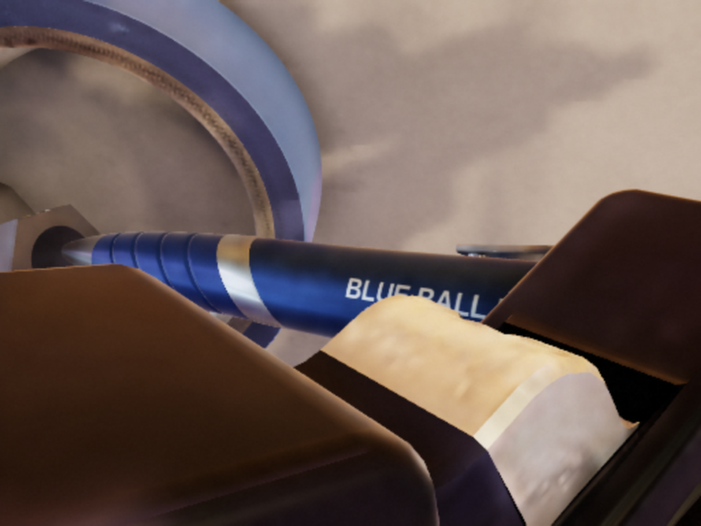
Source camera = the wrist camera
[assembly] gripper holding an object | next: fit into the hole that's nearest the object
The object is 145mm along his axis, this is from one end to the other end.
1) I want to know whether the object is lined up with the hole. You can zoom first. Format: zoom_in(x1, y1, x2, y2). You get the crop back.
zoom_in(0, 120, 260, 380)
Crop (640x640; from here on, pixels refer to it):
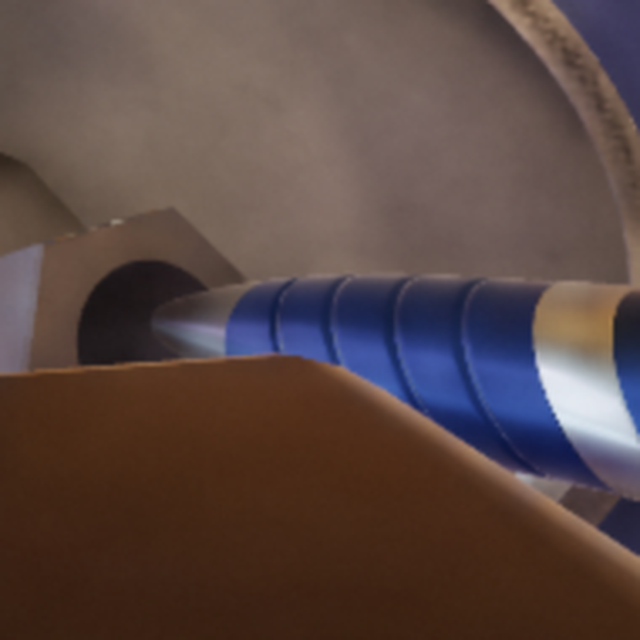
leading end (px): (168, 322)
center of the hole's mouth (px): (157, 349)
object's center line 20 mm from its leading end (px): (333, 348)
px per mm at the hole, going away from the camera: 12.1
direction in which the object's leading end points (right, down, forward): [-0.78, -0.10, 0.62]

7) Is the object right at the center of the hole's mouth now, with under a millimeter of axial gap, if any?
yes
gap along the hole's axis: 0.8 mm
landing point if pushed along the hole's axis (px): (161, 324)

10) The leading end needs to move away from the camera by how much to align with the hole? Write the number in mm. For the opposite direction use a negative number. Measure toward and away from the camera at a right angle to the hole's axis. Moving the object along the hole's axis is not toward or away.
-1.0

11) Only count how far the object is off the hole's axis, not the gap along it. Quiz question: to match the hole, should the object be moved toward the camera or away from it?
Toward it

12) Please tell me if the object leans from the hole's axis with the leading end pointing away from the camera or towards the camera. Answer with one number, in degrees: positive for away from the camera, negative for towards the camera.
4.7

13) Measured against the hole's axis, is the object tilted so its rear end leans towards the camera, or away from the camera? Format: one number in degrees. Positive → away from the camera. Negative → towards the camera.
-4.7

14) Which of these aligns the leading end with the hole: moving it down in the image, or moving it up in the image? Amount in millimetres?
1.7 mm down

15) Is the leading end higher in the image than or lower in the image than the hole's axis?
higher

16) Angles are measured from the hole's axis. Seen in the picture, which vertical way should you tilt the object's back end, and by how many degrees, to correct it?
Up, 13.3°

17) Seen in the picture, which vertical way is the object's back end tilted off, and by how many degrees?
Down, 13.3°
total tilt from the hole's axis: 14.1°
